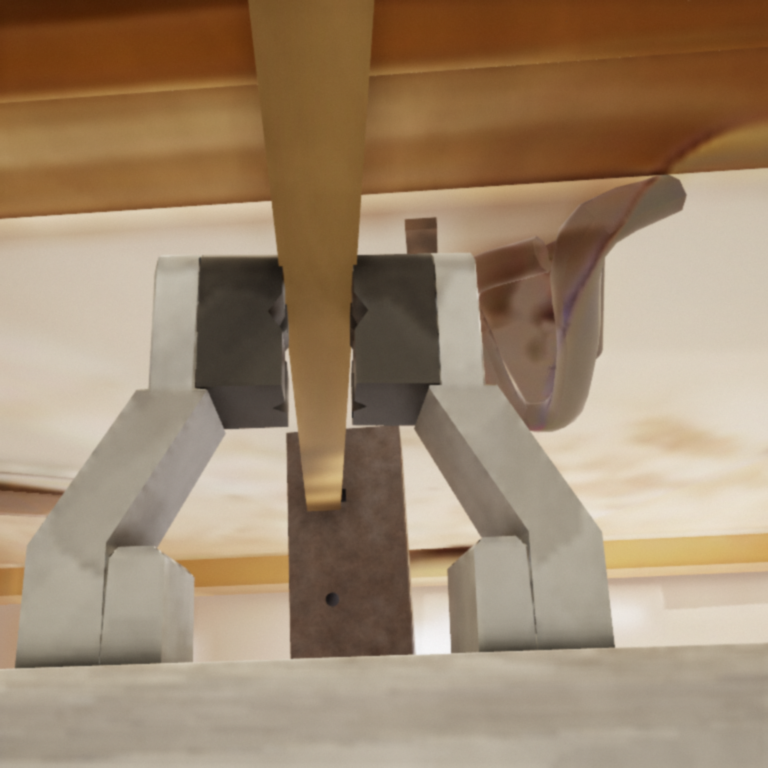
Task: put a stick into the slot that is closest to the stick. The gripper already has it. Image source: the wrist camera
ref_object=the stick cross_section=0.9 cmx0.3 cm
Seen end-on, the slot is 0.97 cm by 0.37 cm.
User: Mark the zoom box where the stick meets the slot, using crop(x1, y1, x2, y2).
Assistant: crop(280, 450, 380, 550)
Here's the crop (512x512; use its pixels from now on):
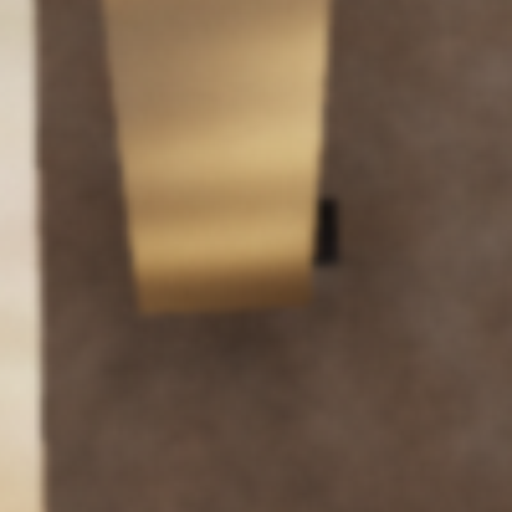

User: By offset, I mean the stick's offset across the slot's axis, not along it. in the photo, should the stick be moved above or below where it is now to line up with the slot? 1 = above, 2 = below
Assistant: 1

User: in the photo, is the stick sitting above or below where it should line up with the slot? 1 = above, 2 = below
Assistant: 2
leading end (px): (223, 282)

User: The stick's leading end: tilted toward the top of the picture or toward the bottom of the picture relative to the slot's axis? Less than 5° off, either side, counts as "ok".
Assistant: ok
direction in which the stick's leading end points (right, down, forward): [-0.06, 0.33, 0.94]
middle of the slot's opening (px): (249, 236)
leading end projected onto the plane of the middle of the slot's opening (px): (241, 315)

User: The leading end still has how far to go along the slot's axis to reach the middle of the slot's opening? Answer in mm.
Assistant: Can't tell exactly when looking along the axis: roughly 0 to 17 mm. A look from the side would help.

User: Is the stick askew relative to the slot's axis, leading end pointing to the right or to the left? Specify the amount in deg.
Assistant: left, 6°
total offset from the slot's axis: 4.4 mm
